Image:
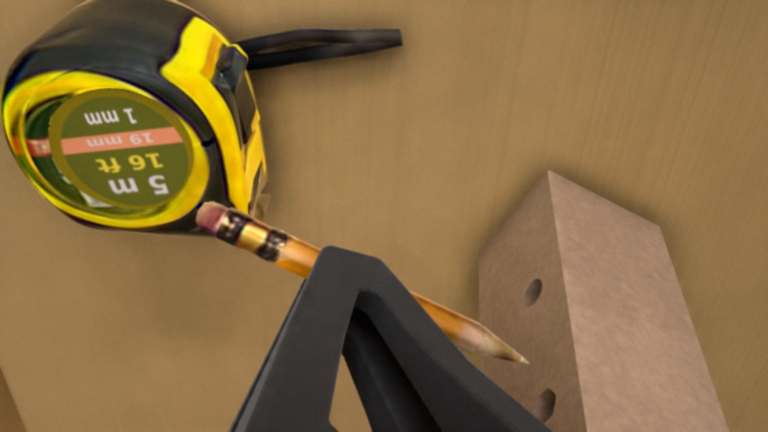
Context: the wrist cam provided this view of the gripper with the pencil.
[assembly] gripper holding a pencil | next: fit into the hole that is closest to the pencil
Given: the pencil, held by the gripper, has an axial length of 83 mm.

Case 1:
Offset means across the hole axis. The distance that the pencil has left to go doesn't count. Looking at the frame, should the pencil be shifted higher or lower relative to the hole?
Lower

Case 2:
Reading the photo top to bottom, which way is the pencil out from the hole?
Toward the top

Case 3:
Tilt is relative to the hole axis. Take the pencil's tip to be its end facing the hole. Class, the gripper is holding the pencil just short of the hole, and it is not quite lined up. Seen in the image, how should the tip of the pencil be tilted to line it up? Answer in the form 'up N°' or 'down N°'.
up 1.6°

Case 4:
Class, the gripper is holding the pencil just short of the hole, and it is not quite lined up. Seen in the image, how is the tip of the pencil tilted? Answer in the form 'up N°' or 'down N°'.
down 1.6°

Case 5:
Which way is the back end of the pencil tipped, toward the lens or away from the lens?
Away from the lens

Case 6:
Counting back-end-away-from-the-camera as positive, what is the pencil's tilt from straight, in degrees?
1.9 degrees

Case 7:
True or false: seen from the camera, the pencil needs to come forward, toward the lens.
False
